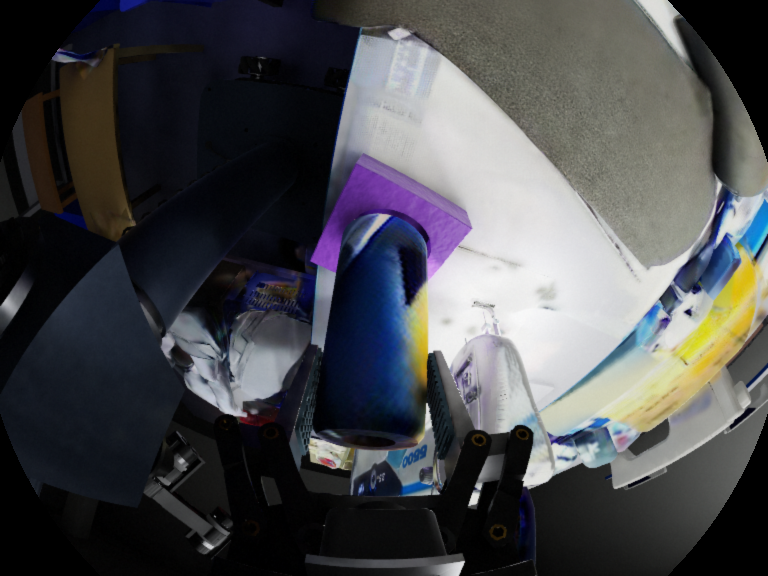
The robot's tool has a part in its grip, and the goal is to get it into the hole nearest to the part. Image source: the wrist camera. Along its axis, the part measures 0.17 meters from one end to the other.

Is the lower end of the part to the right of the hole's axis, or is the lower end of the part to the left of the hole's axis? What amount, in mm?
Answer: Left, 4.5 mm
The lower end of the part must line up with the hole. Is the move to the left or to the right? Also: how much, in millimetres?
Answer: Right, 4.5 mm
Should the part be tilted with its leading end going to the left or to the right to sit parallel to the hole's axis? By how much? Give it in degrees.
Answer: Right, 5°
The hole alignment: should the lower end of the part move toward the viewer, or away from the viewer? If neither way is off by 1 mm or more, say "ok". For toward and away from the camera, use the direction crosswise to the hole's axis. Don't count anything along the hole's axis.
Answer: Away
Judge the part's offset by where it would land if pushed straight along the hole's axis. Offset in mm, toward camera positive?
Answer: 2.8 mm
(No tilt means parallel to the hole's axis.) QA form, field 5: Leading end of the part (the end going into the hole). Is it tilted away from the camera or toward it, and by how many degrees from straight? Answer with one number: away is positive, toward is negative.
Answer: -3°
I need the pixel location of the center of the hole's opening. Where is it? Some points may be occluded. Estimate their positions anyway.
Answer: (390, 242)
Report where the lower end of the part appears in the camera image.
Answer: (385, 244)
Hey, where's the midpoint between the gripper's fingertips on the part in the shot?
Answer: (375, 361)
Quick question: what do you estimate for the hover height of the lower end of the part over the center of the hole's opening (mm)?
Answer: 9.7 mm
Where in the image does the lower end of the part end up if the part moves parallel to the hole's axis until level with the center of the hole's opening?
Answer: (386, 238)
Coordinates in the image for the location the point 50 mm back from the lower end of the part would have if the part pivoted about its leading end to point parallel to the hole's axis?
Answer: (379, 278)
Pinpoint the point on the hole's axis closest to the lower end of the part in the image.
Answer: (389, 247)
